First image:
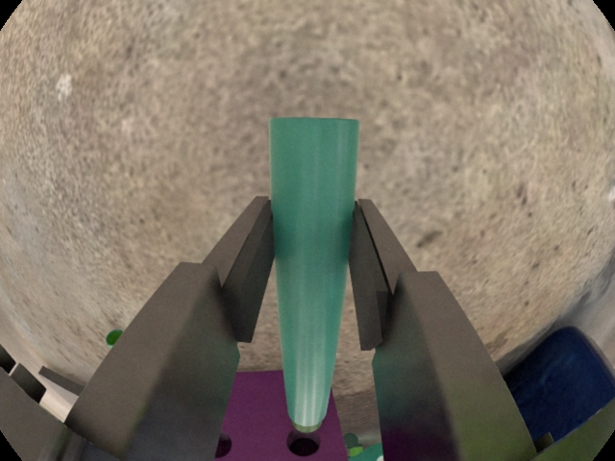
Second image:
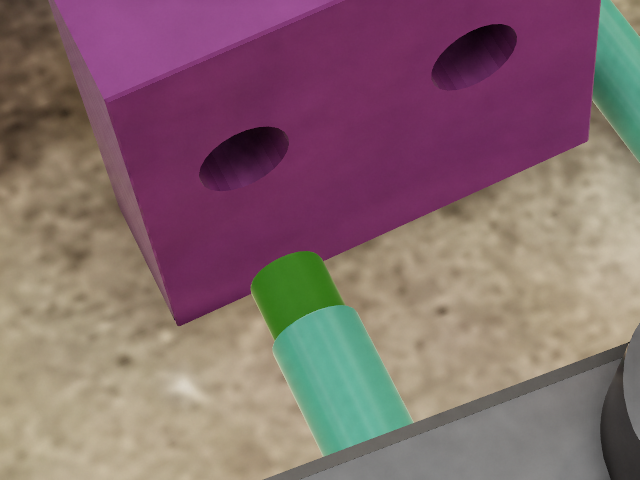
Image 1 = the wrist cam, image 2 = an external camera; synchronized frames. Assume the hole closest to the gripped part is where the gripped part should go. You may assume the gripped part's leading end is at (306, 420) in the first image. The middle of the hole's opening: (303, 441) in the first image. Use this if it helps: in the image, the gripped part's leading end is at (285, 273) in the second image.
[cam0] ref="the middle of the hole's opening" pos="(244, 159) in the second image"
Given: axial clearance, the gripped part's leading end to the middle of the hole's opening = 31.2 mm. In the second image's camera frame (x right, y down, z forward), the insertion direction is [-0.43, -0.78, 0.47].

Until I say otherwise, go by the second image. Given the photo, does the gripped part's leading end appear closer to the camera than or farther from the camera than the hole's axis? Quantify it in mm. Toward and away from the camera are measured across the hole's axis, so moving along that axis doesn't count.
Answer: 6.9 mm farther
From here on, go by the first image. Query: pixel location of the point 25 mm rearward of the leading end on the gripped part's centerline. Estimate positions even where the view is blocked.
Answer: (307, 405)
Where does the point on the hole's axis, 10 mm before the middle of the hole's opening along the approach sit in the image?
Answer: (303, 438)
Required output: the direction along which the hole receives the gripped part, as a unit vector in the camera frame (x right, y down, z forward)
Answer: [0.00, 0.89, 0.46]
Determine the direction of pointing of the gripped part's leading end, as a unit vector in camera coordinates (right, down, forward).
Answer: [-0.01, 0.90, 0.43]
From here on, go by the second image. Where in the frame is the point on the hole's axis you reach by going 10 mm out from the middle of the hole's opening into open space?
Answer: (260, 188)
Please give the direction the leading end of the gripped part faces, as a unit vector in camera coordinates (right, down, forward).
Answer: [-0.41, -0.80, 0.44]
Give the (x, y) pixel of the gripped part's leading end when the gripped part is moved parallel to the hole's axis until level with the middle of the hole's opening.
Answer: (235, 179)
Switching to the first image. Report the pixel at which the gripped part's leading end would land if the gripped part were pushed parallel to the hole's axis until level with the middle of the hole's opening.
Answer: (306, 432)
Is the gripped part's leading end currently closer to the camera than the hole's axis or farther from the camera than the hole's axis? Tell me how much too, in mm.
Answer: 7.8 mm farther
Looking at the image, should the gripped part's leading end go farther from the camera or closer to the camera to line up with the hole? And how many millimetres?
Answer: 7.8 mm closer
